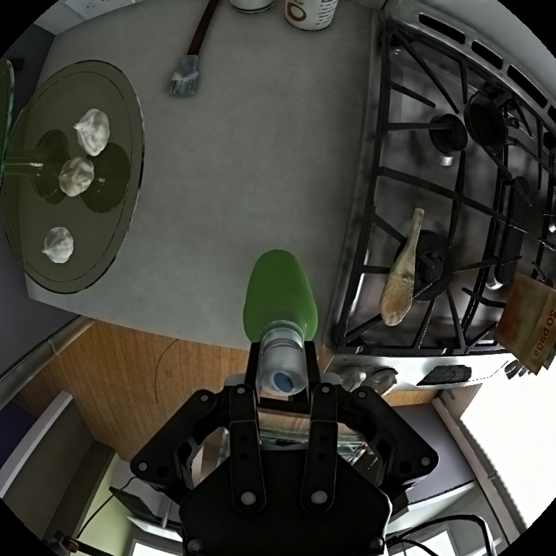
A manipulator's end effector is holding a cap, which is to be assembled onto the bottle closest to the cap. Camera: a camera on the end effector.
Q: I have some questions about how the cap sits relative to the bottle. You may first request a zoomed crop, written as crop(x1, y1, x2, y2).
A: crop(220, 330, 320, 430)
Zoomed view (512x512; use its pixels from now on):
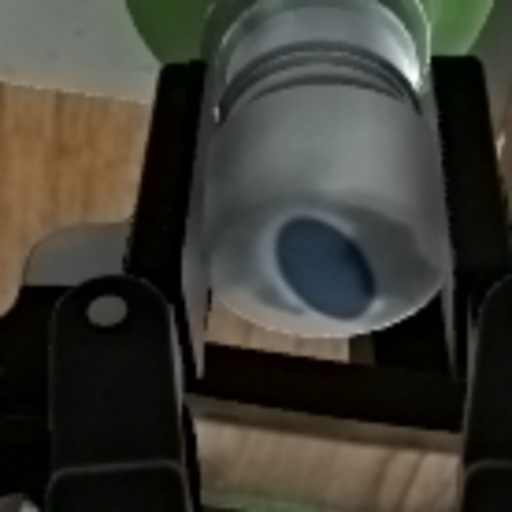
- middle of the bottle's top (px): (321, 154)
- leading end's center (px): (324, 168)
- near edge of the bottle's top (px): (317, 73)
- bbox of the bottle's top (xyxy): [221, 74, 421, 227]
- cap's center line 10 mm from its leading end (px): (325, 227)
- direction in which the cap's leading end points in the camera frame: [0.01, -0.45, 0.89]
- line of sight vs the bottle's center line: 37.7 degrees
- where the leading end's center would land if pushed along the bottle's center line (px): (323, 150)
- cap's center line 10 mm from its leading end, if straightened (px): (327, 218)
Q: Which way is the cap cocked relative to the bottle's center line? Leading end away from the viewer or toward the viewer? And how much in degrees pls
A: 8.4 degrees toward
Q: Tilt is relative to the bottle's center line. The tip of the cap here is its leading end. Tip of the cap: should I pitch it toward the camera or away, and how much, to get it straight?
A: Away, 8.4°
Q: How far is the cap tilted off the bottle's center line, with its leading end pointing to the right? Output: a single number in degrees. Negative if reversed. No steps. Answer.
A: 1.5
